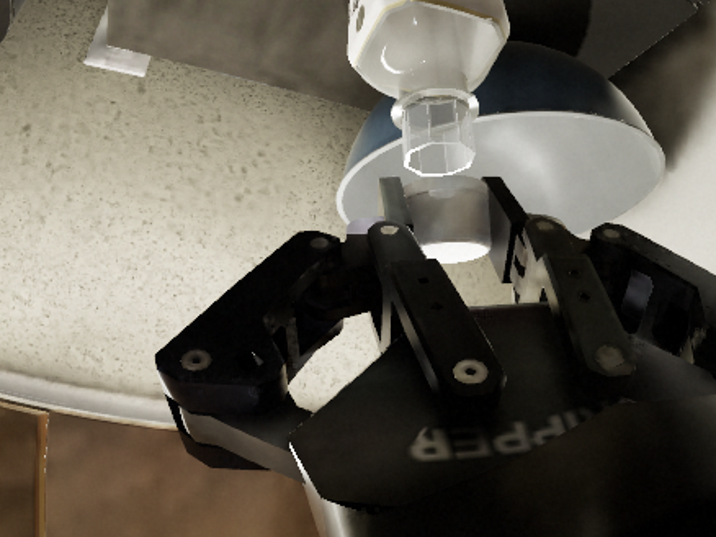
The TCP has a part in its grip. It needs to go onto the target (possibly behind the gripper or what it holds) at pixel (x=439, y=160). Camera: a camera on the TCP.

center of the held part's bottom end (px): x=442, y=193
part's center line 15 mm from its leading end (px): x=445, y=234
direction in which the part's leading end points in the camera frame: [-0.01, -0.91, 0.42]
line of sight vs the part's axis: 69 deg
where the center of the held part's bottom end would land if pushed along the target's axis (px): x=439, y=159
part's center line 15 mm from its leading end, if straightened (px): x=445, y=234
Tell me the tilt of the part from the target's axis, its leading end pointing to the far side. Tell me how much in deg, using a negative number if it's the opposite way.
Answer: -3
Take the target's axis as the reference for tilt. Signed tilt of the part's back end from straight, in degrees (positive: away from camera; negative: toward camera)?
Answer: +3°
